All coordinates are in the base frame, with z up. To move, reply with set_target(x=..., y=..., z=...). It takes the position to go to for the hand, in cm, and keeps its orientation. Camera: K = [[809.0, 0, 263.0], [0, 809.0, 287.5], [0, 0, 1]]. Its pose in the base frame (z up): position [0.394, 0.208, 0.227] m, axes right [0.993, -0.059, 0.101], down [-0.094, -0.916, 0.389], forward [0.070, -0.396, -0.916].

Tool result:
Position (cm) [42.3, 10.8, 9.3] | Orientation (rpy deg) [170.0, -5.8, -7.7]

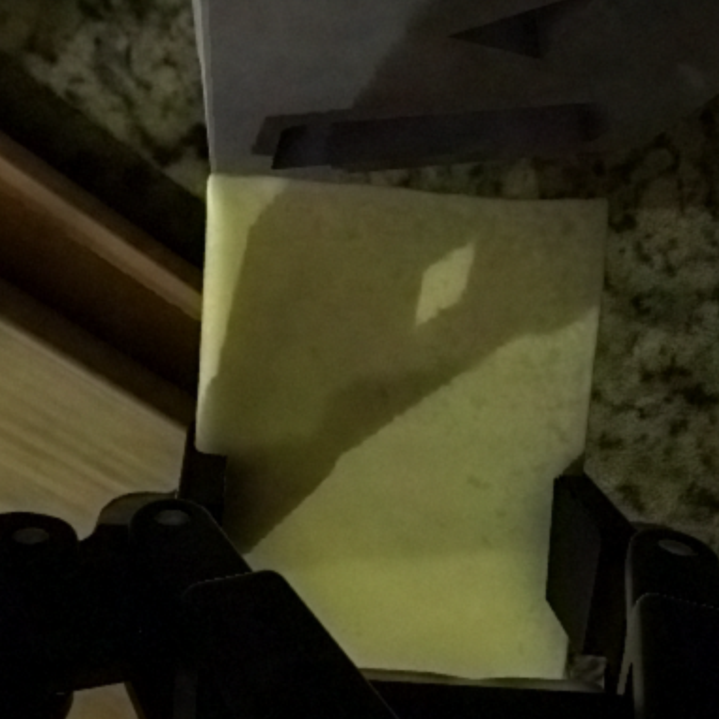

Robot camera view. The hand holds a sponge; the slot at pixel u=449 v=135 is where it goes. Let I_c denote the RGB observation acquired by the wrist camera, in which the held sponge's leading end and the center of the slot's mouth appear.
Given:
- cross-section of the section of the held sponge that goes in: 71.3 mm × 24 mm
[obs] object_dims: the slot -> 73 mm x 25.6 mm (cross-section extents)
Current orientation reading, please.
[170.0, -5.8, -7.7]
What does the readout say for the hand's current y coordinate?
10.8 cm
